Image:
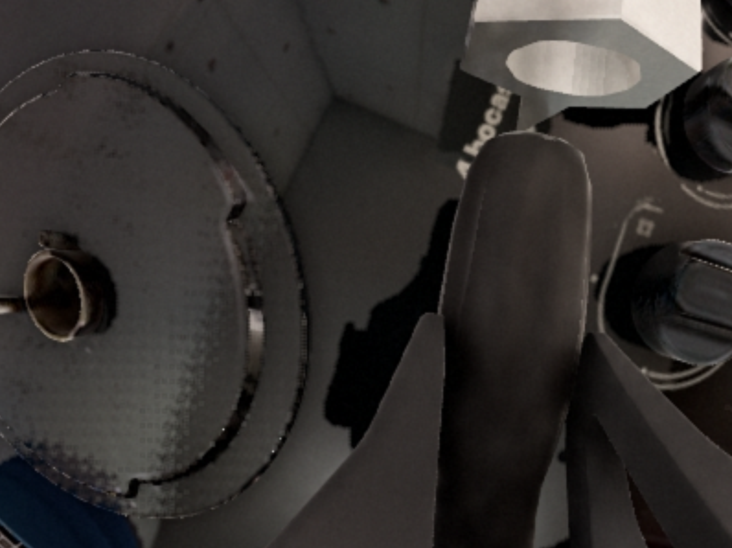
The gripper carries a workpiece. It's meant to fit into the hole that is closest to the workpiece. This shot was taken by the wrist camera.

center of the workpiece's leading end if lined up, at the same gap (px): (564, 146)

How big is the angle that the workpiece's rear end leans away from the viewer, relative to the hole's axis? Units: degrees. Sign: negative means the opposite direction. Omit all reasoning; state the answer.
-6

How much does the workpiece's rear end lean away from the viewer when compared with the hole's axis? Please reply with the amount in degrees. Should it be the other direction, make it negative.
-6
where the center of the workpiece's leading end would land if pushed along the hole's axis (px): (543, 67)

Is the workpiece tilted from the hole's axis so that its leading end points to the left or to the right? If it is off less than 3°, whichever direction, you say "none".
none

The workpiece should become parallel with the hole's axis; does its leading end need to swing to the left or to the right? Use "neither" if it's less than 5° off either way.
neither
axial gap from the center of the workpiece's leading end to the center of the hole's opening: 16.3 mm
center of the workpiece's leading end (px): (533, 142)
